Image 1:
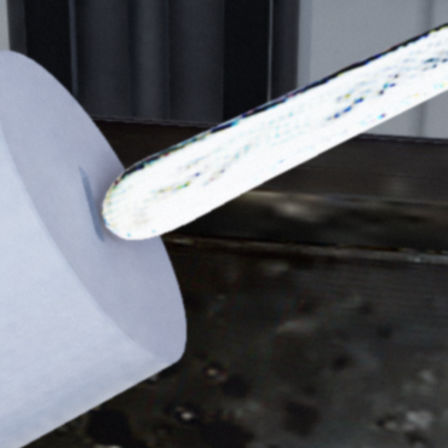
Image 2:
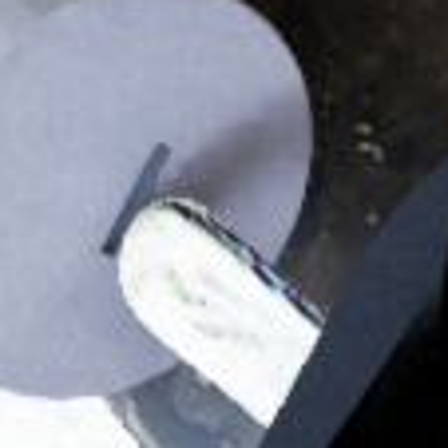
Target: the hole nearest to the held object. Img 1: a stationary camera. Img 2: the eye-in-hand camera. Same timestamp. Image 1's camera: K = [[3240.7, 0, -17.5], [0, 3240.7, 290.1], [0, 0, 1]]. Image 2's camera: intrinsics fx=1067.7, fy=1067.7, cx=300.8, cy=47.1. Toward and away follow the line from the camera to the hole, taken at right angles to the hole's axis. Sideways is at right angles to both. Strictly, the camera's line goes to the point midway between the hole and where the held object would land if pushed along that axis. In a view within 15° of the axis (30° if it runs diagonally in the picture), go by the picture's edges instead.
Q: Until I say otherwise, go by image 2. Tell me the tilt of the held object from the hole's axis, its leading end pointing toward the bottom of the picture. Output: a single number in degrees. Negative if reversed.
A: 0
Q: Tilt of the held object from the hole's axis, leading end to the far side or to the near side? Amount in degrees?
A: near side, 5°
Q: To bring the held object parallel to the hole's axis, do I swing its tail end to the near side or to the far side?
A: near side
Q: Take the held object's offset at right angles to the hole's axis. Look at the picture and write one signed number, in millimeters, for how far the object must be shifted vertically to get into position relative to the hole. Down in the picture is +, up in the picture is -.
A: -3.7 mm
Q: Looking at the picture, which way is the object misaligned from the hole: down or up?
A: Down
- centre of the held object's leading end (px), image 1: [103, 219]
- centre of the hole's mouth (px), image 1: [91, 204]
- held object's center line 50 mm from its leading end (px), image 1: [337, 110]
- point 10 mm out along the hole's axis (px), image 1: [135, 179]
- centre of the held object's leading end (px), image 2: [132, 228]
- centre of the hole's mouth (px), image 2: [136, 199]
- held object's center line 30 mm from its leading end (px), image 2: [252, 332]
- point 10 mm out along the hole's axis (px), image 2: [169, 227]
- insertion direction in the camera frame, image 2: [-0.60, -0.30, 0.74]
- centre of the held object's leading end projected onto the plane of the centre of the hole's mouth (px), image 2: [129, 225]
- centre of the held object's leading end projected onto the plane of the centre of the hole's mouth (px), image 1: [98, 222]
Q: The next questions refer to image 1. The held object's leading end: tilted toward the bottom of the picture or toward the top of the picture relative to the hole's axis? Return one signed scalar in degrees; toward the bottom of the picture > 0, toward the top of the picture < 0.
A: -5
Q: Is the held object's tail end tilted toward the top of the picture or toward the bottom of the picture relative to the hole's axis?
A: down
